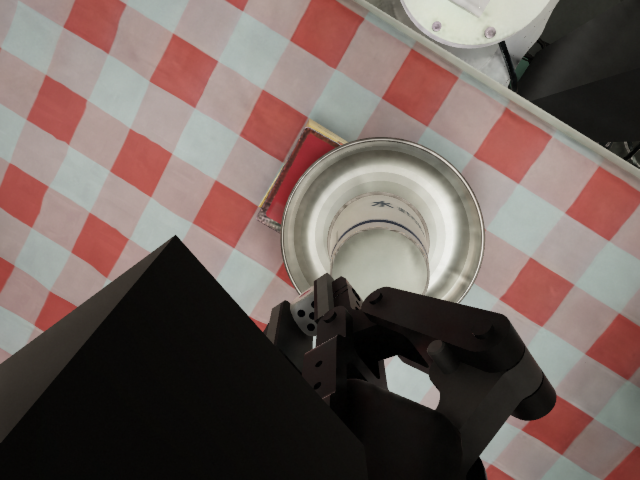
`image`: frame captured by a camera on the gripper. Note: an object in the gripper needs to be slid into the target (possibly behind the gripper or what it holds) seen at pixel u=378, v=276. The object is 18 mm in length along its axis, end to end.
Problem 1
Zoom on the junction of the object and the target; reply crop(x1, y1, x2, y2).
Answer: crop(180, 100, 560, 480)
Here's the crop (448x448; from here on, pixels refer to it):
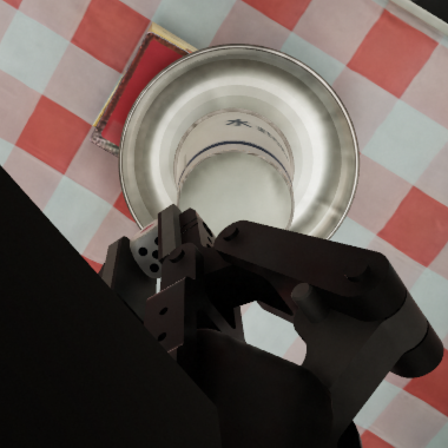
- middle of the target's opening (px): [234, 207]
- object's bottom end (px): [163, 240]
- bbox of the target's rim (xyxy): [179, 152, 291, 261]
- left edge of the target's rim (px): [178, 198]
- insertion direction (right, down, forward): [0.12, -0.19, 0.97]
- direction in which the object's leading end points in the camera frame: [0.14, -0.17, 0.98]
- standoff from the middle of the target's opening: 30.9 mm
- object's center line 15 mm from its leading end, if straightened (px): [158, 253]
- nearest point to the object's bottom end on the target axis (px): [235, 229]
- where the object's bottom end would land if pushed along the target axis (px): [171, 217]
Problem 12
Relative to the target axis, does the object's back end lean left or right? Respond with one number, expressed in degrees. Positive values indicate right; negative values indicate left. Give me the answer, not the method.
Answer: -2
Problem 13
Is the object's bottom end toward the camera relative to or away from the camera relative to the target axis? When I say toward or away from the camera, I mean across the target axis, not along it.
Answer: away
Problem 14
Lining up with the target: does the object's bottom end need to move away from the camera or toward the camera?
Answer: toward
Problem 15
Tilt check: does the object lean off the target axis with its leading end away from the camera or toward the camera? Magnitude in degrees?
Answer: away, 1°
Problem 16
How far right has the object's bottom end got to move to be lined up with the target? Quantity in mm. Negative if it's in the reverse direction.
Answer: 27.0
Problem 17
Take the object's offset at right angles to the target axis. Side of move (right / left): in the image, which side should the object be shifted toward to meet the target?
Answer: Right
